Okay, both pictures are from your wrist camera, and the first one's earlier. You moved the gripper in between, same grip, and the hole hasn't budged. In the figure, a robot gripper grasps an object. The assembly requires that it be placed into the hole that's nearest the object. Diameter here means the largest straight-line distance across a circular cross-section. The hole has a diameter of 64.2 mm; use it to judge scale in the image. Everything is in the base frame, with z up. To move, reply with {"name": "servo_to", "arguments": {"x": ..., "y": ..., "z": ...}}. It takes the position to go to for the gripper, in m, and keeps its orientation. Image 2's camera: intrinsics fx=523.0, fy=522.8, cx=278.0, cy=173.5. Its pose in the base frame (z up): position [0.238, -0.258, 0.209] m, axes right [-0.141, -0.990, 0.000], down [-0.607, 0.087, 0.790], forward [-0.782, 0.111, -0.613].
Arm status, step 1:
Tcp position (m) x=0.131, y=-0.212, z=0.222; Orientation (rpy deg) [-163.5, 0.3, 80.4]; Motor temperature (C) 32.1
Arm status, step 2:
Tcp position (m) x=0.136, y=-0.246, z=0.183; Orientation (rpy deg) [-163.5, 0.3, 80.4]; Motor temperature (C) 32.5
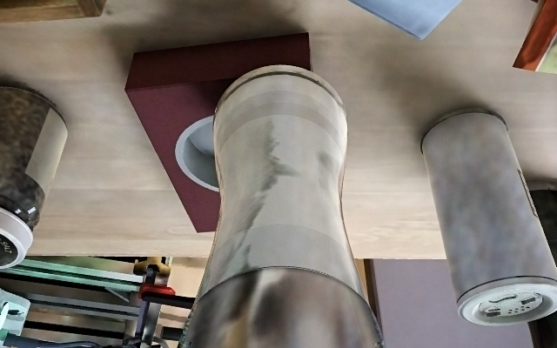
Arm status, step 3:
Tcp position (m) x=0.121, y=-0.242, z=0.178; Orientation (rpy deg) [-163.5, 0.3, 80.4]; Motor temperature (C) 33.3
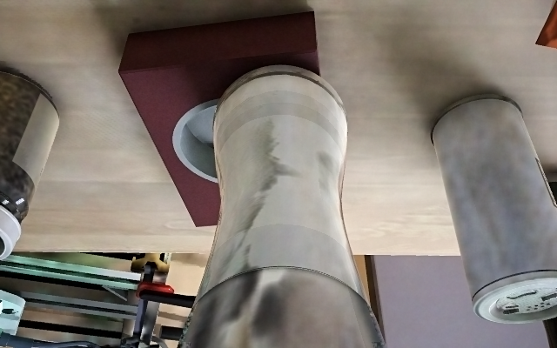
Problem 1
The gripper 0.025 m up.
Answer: {"name": "servo_to", "arguments": {"x": 0.121, "y": -0.242, "z": 0.203}}
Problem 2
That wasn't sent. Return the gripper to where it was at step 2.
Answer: {"name": "servo_to", "arguments": {"x": 0.136, "y": -0.246, "z": 0.183}}
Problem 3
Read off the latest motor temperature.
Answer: 33.3 C
